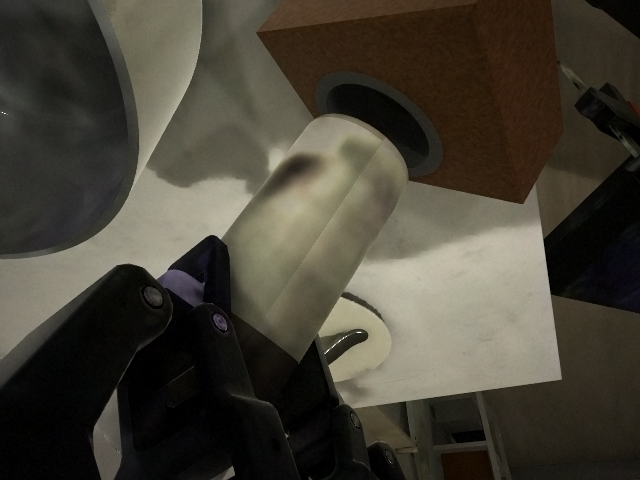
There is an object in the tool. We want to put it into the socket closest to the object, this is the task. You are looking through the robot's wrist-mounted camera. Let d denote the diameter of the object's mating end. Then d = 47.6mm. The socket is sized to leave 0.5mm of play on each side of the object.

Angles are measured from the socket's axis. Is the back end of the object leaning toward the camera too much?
Yes
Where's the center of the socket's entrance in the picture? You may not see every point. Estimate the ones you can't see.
(375, 129)
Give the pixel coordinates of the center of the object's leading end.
(358, 155)
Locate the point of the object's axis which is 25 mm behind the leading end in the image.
(325, 201)
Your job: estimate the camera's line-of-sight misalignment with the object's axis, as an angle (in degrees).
58.7
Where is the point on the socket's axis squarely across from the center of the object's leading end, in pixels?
(357, 154)
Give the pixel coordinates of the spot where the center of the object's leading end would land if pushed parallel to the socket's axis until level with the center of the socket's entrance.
(376, 130)
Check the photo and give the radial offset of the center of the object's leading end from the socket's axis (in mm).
0
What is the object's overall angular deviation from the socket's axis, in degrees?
5.8
